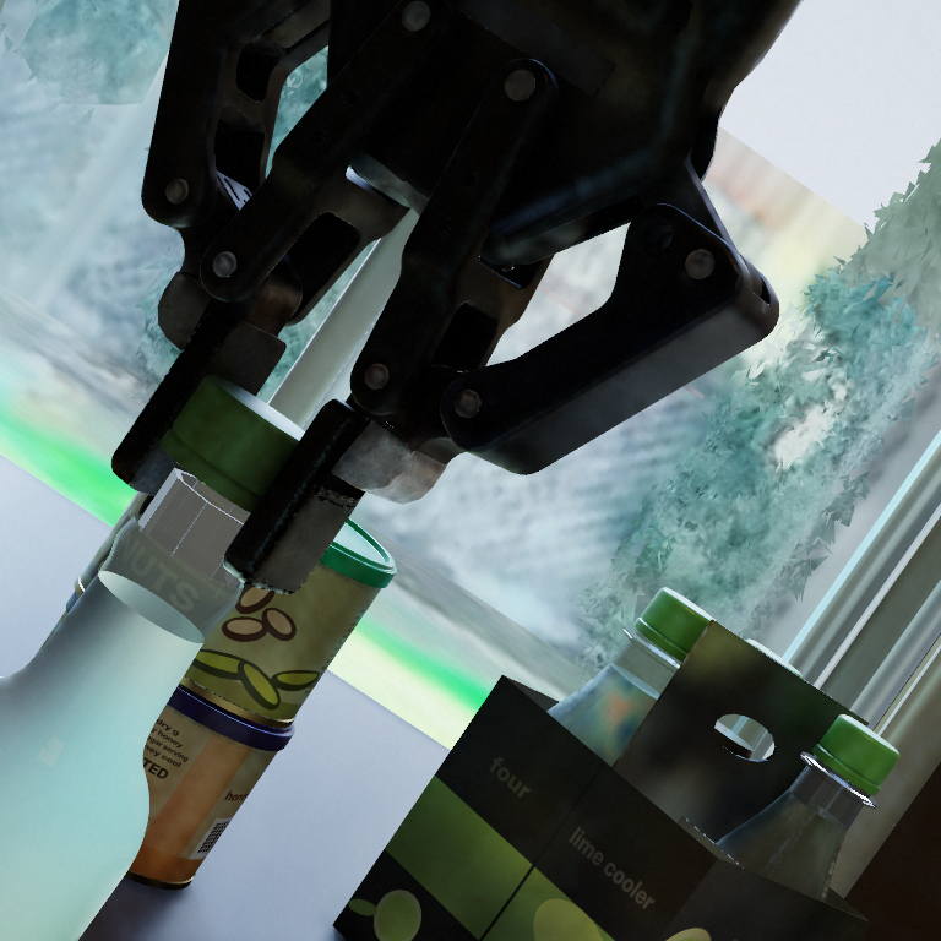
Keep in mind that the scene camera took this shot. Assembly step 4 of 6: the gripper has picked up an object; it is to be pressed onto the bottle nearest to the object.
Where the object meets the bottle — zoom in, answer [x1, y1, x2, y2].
[120, 380, 300, 560]
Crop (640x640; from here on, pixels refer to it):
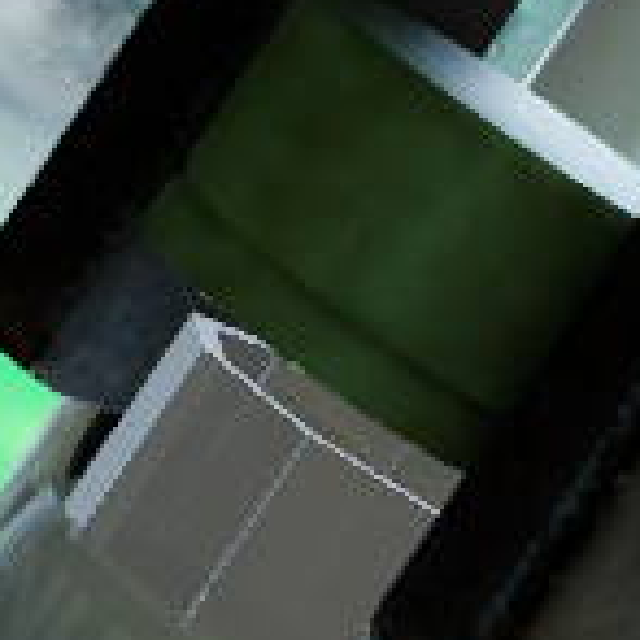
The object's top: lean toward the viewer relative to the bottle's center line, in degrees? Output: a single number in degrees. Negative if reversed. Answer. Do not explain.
-1
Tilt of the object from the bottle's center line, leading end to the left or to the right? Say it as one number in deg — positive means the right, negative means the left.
-1
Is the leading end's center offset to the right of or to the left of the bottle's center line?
left
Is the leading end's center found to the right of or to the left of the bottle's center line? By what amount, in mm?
left, 2.1 mm
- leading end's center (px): [358, 368]
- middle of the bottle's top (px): [363, 433]
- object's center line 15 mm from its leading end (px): [518, 135]
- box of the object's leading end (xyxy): [140, 219, 573, 518]
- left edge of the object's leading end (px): [140, 220]
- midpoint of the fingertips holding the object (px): [278, 538]
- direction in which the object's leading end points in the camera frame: [-0.57, 0.82, 0.07]
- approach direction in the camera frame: [-0.56, 0.82, 0.08]
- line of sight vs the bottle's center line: 82 deg
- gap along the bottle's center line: 2.8 mm
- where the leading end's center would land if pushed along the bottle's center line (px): [328, 413]
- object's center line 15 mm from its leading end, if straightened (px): [516, 133]
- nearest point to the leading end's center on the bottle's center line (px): [393, 389]
